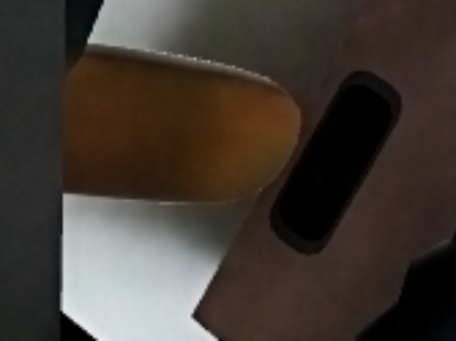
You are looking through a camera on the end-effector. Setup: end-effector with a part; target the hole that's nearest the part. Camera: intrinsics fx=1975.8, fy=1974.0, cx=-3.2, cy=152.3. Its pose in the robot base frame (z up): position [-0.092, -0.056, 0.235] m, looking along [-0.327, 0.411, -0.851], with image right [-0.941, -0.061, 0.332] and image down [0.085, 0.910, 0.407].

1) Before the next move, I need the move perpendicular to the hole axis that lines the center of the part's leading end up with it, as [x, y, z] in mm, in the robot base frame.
[-0.1, -0.1, 0.2]
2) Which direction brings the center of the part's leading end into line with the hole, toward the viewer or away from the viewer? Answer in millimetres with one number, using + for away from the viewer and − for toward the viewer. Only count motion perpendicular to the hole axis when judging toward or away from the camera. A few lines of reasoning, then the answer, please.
Leading end at (280, 147), hole at (334, 163)
Gap along the axis ≈ 11.1 mm
Pushed straight in, it lands at (332, 162)
Its miss has a component of 1.7 px away from the viewer
Scale that way ≈ 6.33 px/mm
Offset = 1.7 / 6.33 = 0.3 mm
Final answer: -0.3
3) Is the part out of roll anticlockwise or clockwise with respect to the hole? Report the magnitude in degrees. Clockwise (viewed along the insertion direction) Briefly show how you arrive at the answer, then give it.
Across its leading end, its midline runs from (261, 179) to (299, 114)
Matched to the hole, that would run from (263, 181) to (297, 113)
So it's rolled about 5° clockwise
Final answer: Clockwise, 5°
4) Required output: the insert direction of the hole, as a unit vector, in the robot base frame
[-0.87, 0.40, -0.28]
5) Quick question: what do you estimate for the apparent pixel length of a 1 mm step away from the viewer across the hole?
6.3
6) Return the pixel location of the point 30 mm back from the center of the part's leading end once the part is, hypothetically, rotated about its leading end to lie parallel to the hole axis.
(121, 100)
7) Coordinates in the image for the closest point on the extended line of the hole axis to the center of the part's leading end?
(282, 147)
